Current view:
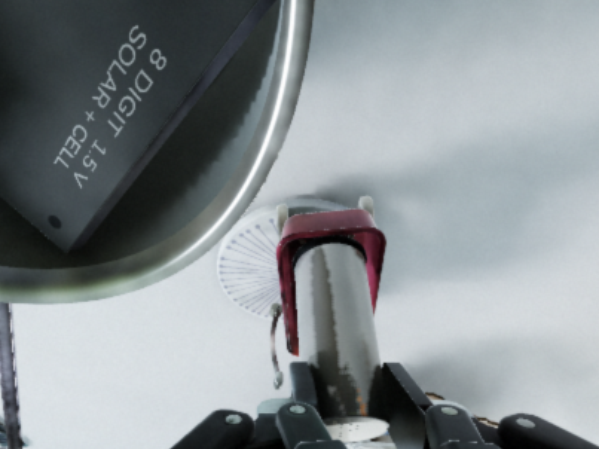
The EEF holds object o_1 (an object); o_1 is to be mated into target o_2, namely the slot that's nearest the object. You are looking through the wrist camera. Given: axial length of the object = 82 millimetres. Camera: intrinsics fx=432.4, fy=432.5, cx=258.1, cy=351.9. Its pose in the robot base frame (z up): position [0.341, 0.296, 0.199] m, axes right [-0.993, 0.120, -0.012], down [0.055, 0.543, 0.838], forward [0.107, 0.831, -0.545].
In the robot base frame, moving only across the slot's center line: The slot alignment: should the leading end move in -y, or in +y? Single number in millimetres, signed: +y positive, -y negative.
35.0
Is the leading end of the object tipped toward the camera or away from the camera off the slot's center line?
toward
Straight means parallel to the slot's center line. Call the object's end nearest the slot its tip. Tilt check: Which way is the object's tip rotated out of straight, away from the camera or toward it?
The tip is rotated 4.5° toward the camera.
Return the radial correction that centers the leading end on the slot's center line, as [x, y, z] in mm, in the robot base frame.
[-0.9, 35.0, 0.0]
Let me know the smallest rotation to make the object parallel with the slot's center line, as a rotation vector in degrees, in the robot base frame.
[4, 0, 0]
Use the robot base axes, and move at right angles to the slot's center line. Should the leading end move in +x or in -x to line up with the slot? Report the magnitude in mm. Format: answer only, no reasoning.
-x, 0.9 mm
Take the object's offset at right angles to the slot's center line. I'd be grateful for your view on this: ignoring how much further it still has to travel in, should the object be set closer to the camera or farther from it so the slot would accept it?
farther
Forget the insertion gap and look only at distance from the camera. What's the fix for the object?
Move it away from the camera.
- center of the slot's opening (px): (329, 305)
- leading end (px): (328, 260)
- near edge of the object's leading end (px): (326, 234)
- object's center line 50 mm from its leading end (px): (338, 355)
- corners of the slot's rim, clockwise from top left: (279, 240), (383, 231), (364, 351), (291, 355)
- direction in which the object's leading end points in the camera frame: [0.00, -0.88, 0.48]
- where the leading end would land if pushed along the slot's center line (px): (328, 257)
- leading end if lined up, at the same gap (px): (329, 307)
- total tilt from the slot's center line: 4.5°
